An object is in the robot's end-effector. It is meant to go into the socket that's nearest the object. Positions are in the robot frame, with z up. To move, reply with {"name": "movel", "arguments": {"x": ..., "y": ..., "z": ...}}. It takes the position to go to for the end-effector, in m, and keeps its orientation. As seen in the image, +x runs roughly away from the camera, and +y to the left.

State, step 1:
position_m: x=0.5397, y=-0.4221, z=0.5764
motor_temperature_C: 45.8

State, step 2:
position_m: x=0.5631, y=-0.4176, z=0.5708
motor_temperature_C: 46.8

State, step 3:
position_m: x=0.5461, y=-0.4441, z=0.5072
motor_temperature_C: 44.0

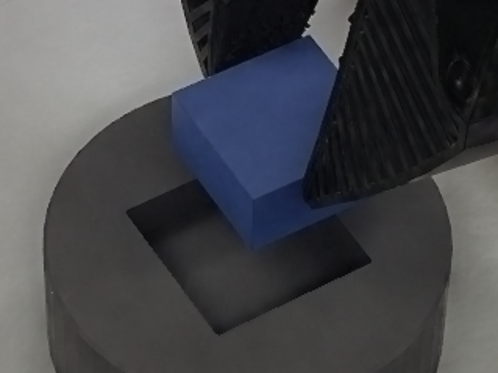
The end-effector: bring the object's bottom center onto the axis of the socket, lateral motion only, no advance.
{"name": "movel", "arguments": {"x": 0.5350, "y": -0.4402, "z": 0.5072}}
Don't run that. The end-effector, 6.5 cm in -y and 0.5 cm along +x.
{"name": "movel", "arguments": {"x": 0.5511, "y": -0.5091, "z": 0.5072}}
